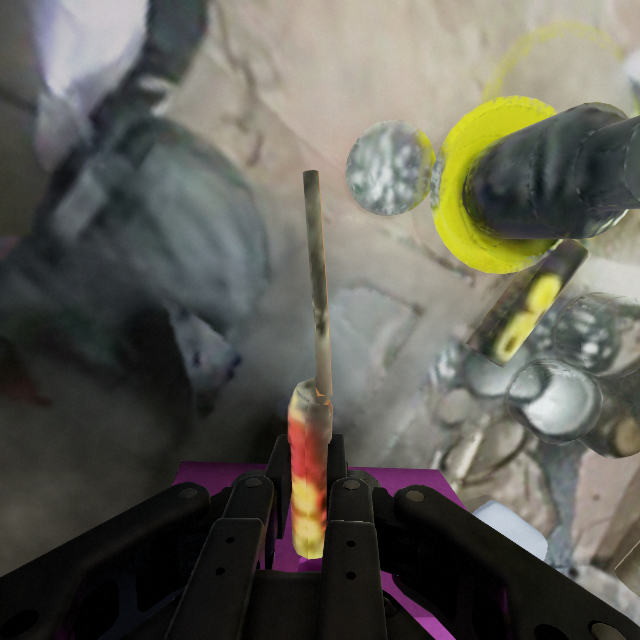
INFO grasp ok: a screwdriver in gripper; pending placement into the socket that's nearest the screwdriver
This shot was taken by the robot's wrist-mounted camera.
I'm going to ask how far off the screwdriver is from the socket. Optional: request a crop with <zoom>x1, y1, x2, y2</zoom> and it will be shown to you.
<zoom>190, 420, 410, 640</zoom>
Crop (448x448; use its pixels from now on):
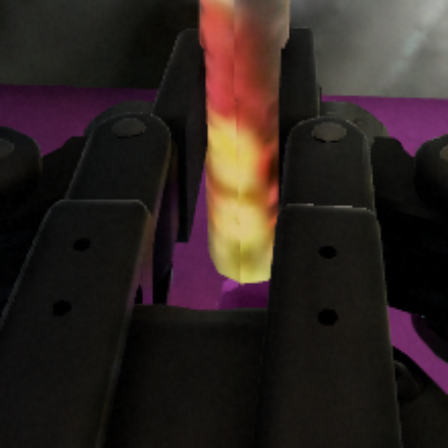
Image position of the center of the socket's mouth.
[261, 305]
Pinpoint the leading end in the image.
[250, 248]
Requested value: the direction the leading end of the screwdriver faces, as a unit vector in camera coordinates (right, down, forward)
[0.02, 0.97, 0.23]
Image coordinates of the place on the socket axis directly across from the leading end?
[268, 251]
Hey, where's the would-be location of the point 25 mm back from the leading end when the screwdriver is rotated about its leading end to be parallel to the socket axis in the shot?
[263, 147]
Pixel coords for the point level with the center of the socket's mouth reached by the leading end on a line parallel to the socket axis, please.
[243, 302]
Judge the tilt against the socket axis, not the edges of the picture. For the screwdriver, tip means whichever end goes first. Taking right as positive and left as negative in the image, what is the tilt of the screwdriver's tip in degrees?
8°
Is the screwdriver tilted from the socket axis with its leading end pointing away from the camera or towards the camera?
away
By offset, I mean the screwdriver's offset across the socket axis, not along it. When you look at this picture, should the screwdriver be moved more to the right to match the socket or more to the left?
right
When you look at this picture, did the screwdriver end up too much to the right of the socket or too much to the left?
left
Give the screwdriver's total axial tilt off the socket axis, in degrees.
8
